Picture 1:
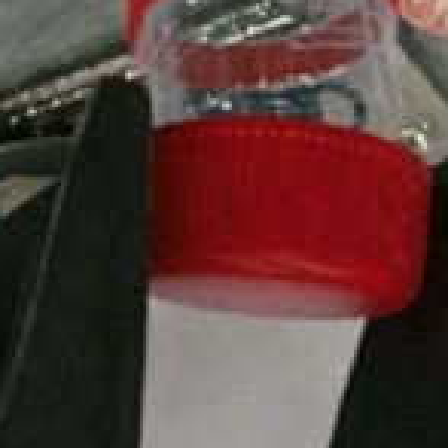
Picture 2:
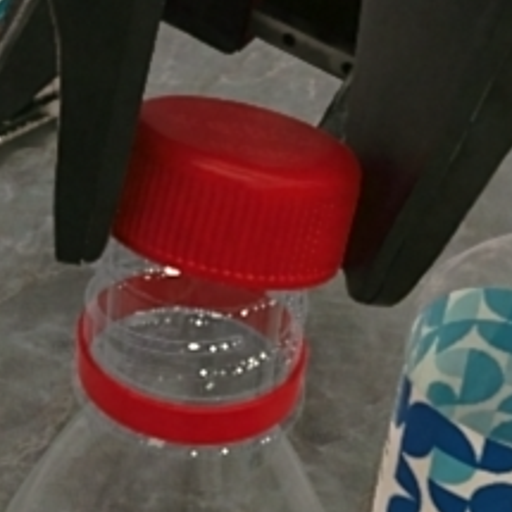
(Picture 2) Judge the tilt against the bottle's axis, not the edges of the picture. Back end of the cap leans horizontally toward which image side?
Right

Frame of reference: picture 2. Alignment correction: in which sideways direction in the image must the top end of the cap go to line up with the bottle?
Left

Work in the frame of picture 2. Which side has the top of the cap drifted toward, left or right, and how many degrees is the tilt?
Right, 7°

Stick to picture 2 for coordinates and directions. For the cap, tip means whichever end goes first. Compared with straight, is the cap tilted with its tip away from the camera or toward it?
It's tilted with its tip toward the camera.

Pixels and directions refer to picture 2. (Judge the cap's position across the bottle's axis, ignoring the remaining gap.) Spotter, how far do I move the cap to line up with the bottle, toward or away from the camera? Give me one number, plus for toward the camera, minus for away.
-1.2 mm

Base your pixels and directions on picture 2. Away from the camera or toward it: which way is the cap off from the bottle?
toward

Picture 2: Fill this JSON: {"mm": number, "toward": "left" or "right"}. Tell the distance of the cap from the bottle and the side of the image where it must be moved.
{"mm": 1.8, "toward": "left"}

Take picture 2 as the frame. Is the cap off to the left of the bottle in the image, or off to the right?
It's off to the right.

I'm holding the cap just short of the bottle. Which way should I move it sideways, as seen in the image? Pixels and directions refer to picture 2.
Left.
